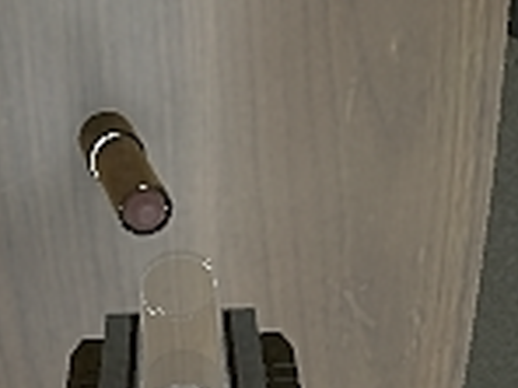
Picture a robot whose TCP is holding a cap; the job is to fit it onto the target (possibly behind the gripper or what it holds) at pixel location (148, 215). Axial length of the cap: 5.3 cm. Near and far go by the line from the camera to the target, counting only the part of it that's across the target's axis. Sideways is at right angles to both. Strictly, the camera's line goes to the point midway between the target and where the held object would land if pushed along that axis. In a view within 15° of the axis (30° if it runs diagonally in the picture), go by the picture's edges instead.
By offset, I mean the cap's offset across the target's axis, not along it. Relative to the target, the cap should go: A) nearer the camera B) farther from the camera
A

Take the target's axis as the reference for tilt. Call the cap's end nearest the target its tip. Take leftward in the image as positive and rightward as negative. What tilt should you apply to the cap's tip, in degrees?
13°

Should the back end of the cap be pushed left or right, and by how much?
Right, 13°
